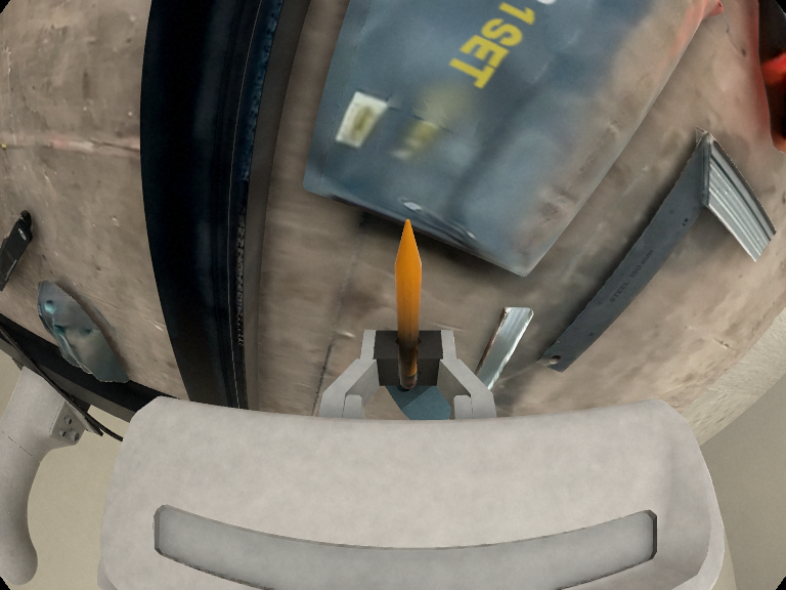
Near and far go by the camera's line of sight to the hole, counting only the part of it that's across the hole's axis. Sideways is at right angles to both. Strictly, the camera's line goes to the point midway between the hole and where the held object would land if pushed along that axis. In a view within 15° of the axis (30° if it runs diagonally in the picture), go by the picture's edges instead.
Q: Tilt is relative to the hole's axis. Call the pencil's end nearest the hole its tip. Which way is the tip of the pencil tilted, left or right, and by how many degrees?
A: Left, 14 degrees
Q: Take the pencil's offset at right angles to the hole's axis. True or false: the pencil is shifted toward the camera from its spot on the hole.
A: True
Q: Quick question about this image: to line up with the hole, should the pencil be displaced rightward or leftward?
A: It should be displaced leftward.
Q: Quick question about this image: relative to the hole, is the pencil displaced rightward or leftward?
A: It's displaced rightward.
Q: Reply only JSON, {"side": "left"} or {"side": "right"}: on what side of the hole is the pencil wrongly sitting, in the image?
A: {"side": "right"}
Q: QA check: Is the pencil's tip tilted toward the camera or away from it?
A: The tip is tilted 24° away from the camera.
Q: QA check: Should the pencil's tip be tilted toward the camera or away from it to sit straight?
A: The tip should be tilted 24° toward the camera.
